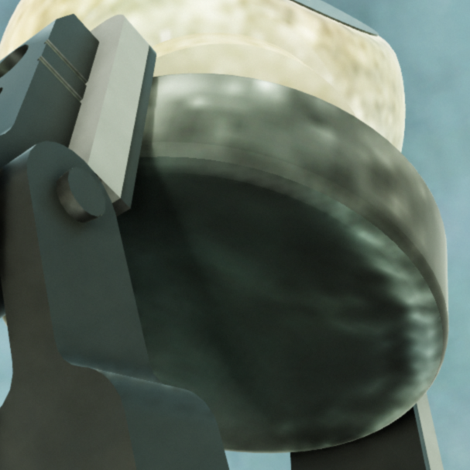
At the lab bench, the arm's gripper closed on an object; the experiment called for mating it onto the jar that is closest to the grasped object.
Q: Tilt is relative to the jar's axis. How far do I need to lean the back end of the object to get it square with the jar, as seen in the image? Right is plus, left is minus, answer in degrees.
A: 20°

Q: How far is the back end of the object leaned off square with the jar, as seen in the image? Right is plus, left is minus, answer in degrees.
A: -20°

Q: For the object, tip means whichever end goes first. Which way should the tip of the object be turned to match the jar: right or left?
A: Left

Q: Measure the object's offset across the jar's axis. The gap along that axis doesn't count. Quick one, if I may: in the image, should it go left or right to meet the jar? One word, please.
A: right

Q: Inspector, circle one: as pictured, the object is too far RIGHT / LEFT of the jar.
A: Left

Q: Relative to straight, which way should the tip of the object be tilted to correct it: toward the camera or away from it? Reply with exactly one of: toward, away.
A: away

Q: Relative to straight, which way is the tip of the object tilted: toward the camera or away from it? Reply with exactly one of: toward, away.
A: toward
